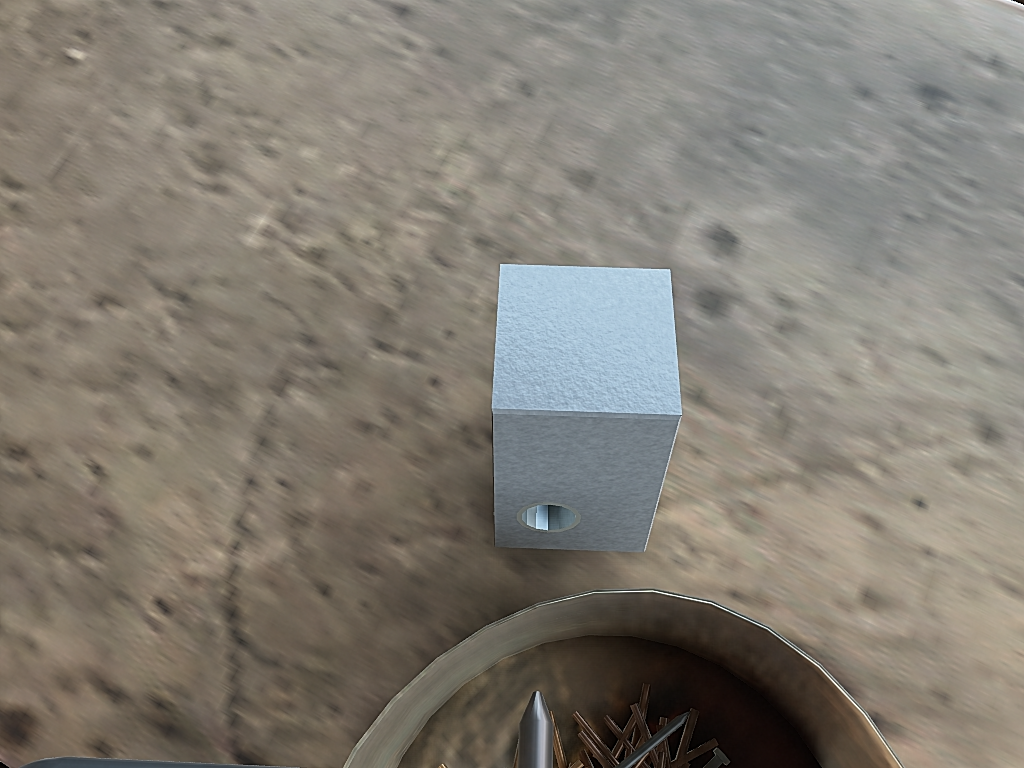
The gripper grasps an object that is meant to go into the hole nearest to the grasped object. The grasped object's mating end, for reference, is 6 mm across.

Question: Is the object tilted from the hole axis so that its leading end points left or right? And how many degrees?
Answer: Right, 1 degree
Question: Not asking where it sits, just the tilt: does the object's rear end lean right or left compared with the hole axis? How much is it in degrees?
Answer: Left, 1 degree
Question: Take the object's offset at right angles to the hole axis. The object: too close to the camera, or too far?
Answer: Too close
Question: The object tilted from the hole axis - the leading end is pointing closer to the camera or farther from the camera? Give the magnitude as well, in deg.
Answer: Farther, 1 degree
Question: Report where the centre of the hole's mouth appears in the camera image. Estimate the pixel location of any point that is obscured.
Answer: (548, 517)
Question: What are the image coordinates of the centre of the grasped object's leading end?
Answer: (537, 692)
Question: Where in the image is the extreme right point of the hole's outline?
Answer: (575, 518)
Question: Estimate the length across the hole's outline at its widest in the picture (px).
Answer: 53 px
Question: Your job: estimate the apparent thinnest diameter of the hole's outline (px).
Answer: 25 px
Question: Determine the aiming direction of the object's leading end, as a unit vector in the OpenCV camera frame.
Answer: [0.05, -0.80, 0.60]
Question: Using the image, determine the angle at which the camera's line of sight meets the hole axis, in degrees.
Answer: 62 degrees
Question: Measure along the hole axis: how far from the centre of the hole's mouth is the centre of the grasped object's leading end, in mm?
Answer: 40.0 mm
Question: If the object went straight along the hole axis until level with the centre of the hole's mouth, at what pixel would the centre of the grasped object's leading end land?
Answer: (541, 491)
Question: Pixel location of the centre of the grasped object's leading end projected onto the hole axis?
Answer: (545, 712)
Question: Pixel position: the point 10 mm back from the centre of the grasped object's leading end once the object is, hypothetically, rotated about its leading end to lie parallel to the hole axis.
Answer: (536, 752)
